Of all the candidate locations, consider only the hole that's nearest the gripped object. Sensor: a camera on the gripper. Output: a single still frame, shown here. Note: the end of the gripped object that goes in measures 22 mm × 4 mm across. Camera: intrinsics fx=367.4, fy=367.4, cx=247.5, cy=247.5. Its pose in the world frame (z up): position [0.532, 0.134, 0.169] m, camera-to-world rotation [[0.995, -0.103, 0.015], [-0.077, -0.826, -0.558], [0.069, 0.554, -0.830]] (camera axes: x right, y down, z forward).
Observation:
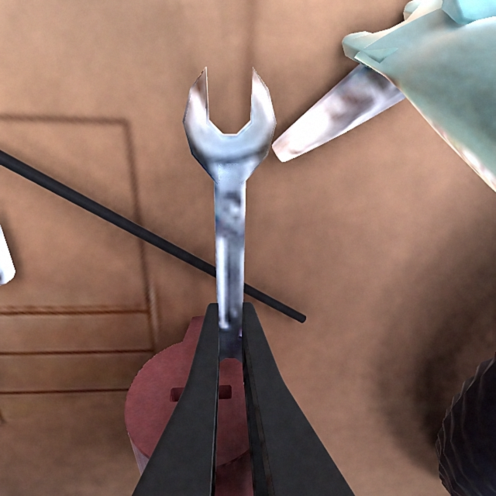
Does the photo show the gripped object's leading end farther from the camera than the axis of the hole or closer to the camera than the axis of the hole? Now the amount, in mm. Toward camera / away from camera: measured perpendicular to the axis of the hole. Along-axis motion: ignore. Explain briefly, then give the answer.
Leading end at (230, 381), hole at (201, 393)
Gap along the axis ≈ 3.7 mm
Pushed straight in, it lands at (230, 386)
Its miss has a component of 3.4 px farther from the camera
Scale that way ≈ 2.17 px/mm
Offset = 3.4 / 2.17 = 1.6 mm
=> 1.6 mm farther

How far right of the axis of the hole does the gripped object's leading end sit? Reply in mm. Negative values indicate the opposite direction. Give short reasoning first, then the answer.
Leading end at (230, 381), hole at (201, 393)
Gap along the axis ≈ 3.7 mm
Pushed straight in, it lands at (230, 386)
Its miss has a component of 29.8 px right
Scale that way ≈ 2.51 px/mm
Offset = 29.8 / 2.51 = 11.9 mm
=> 11.9

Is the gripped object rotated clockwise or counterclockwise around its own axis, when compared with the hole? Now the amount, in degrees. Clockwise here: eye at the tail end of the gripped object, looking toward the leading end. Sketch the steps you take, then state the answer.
Across its leading end, its midline runs from (214, 381) to (246, 381)
Matched to the hole, that would run from (214, 381) to (246, 380)
So it's rolled about 2° clockwise
=> 2° clockwise

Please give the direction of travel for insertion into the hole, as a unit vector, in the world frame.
[-0.09, -1.00, 0.00]

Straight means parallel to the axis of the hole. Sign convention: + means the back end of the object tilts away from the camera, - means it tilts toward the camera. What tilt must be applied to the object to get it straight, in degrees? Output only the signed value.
-3

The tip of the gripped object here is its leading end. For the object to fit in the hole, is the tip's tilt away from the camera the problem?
No

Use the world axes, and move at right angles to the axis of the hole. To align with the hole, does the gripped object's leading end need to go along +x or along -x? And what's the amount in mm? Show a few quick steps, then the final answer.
Move right ≈ -11.9 mm, along [0.99, -0.09, -0.05]
Move farther from the camera ≈ -1.6 mm, along [-0.05, 0.00, -1.00]
x: -11.9 × 0.99 + -1.6 × -0.05 = -11.7 mm
=> 11.7 mm -x

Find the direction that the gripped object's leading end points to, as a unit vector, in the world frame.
[-0.10, -0.99, 0.04]
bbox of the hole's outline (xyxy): [169, 384, 231, 402]
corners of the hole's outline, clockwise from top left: (170, 387), (231, 384), (231, 398), (169, 402)
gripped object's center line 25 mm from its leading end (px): (230, 335)
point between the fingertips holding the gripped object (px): (230, 310)
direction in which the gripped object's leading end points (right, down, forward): [-0.02, 0.86, 0.52]
